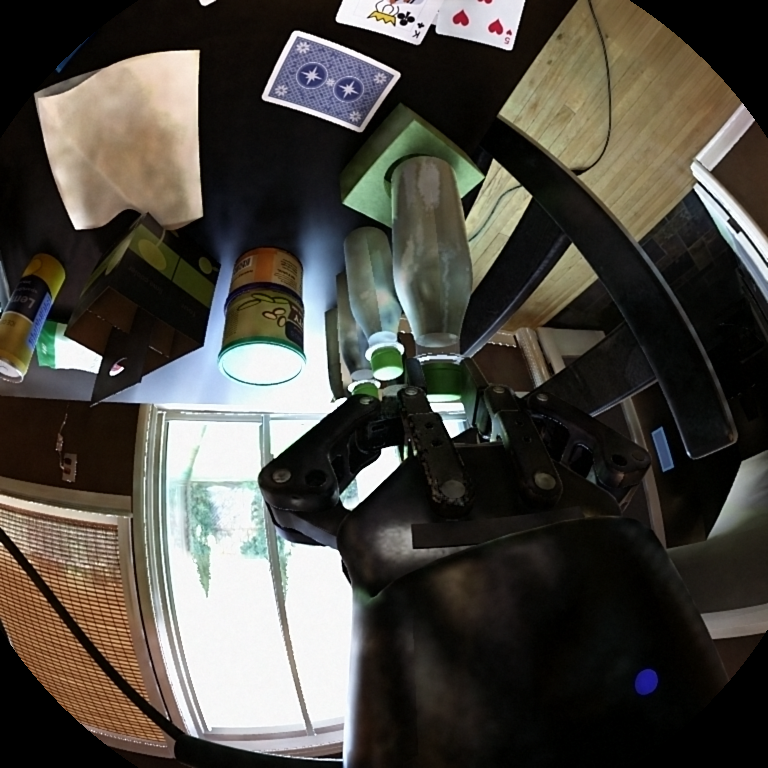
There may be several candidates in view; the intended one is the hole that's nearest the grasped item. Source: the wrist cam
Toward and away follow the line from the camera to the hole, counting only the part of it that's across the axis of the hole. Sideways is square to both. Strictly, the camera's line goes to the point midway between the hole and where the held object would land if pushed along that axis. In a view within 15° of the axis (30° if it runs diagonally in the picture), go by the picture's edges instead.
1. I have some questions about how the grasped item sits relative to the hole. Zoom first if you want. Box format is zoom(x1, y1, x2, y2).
zoom(320, 80, 670, 430)
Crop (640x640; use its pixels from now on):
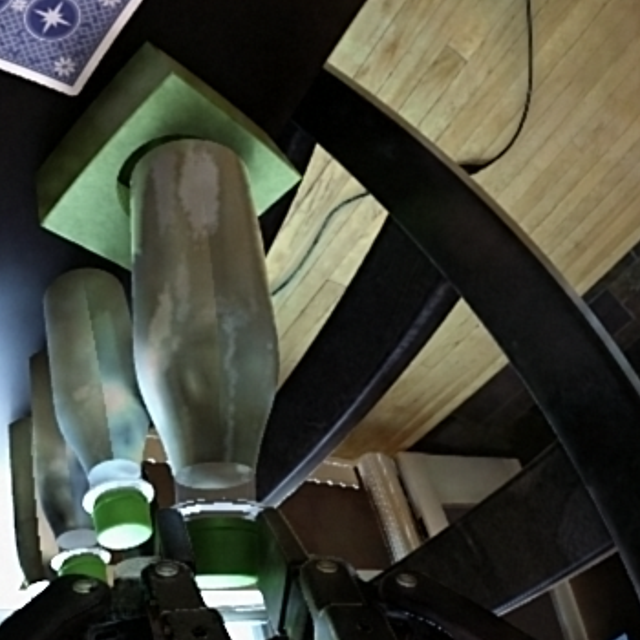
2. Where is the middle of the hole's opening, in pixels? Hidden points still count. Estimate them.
(174, 185)
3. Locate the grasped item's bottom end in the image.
(190, 183)
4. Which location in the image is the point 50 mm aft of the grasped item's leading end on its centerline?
(199, 271)
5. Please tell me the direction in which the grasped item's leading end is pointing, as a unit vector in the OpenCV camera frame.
[0.00, -0.98, 0.20]
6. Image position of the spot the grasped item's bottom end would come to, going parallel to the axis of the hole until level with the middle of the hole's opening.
(186, 175)
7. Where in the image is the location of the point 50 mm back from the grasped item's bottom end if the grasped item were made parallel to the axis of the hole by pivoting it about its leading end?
(223, 249)
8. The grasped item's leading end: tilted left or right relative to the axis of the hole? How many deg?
Right, 13 deg
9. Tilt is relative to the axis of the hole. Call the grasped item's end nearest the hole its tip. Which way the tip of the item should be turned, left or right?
It should be turned to the left.
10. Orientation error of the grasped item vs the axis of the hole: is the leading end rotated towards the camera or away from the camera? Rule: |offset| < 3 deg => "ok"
Towards
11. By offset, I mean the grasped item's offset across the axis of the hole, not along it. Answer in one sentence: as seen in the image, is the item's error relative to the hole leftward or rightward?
Its error is rightward.
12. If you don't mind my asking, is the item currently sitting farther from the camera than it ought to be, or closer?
closer
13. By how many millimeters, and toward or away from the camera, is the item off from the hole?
2.1 mm toward the camera.
